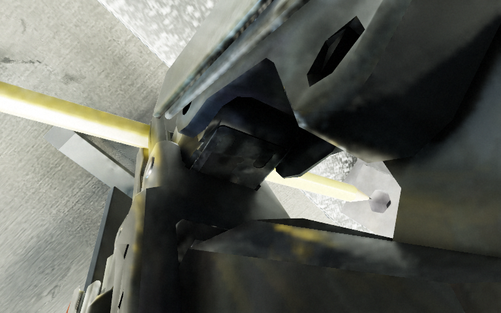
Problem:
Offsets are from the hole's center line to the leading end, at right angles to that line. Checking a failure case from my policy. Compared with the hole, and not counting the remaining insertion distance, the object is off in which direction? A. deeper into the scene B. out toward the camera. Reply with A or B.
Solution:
A

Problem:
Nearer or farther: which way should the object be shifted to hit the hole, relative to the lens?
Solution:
Nearer

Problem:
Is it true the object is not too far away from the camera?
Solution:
No

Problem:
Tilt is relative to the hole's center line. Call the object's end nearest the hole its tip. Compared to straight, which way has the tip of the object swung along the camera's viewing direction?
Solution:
Toward the camera

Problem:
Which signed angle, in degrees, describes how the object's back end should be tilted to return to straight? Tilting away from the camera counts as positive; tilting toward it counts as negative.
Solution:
-6.8°
